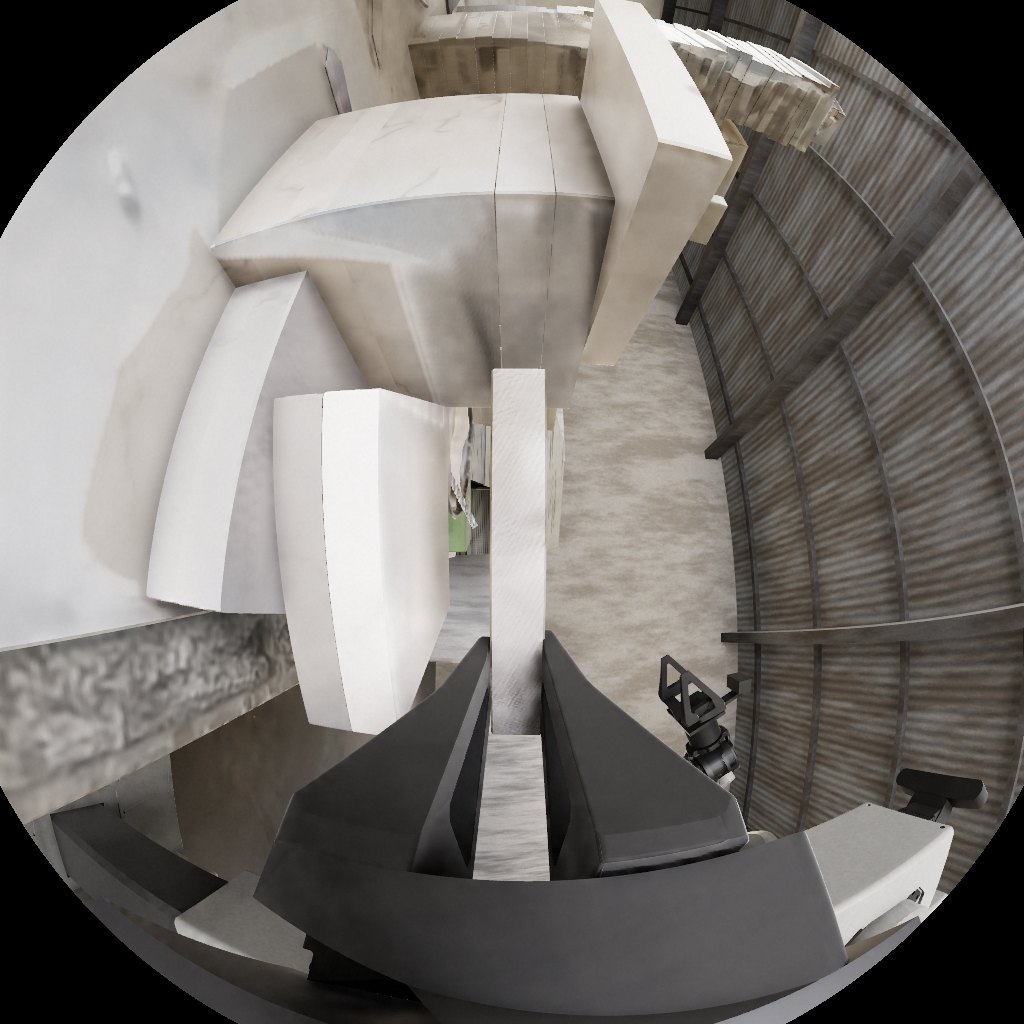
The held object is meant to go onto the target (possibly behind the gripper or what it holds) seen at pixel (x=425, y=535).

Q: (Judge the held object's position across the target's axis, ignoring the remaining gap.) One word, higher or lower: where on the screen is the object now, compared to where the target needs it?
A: lower

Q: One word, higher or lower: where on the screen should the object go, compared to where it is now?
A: higher

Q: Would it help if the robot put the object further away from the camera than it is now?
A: No
